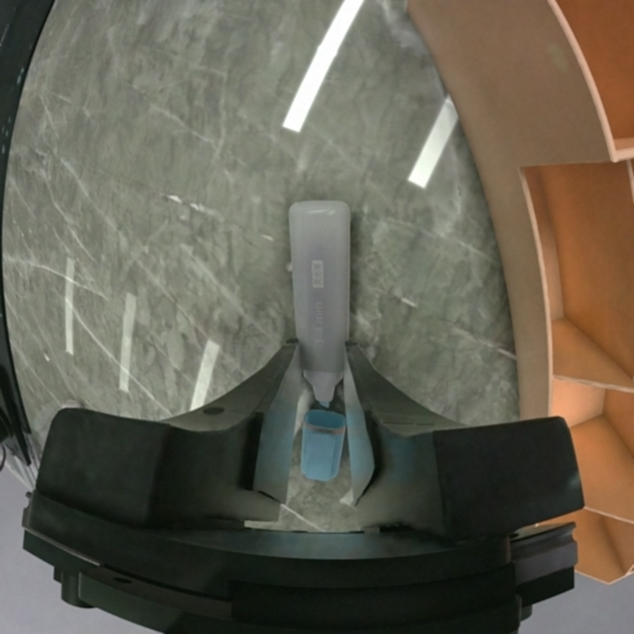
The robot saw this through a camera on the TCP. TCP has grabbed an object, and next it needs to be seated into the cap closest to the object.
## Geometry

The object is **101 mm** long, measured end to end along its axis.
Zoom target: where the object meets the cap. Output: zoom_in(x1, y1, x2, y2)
zoom_in(250, 340, 350, 440)
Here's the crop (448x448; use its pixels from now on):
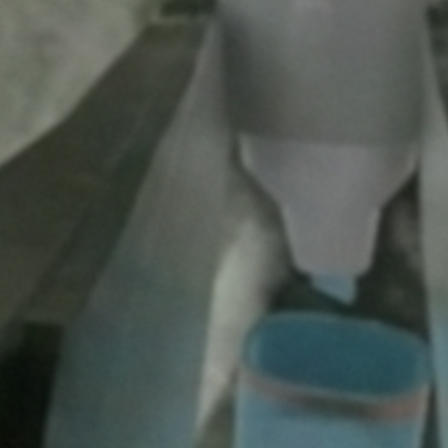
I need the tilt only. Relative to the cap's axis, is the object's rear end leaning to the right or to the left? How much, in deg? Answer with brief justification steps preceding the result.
Leading end at [341, 296]
30 mm back along its center line: [336, 86]
If it were straight, that would be at [363, 75]
The difference has a component of 24.9 px to the left
At about 9.57 px/mm, that's 24.9 / 9.57 = 2.6 mm
Its rear end leans asin(2.6 / 30) = 5° that way, so its leading end points to the right
=> left, 5 degrees
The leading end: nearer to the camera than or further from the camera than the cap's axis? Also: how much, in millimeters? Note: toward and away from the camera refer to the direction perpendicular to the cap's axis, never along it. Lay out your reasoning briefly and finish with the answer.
Leading end at [341, 296], cap at [337, 355]
Gap along the axis ≈ 11.2 mm
Pushed straight in, it lands at [333, 367]
Its miss has a component of 12.8 px nearer to the camera
Scale that way ≈ 5.33 px/mm
Offset = 12.8 / 5.33 = 2.4 mm
=> nearer, 2.4 mm
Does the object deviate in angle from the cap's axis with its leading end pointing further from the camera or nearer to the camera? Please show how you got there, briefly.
Leading end at [341, 296]
30 mm back along its center line: [336, 86]
If it were straight, that would be at [363, 75]
The difference has a component of 12.1 px nearer to the camera
At about 4.74 px/mm, that's 12.1 / 4.74 = 2.6 mm
Its rear end leans asin(2.6 / 30) = 5° that way, so its leading end points further from the camera
=> further
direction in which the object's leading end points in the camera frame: [0.03, 0.89, 0.46]
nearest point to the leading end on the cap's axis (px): [344, 284]
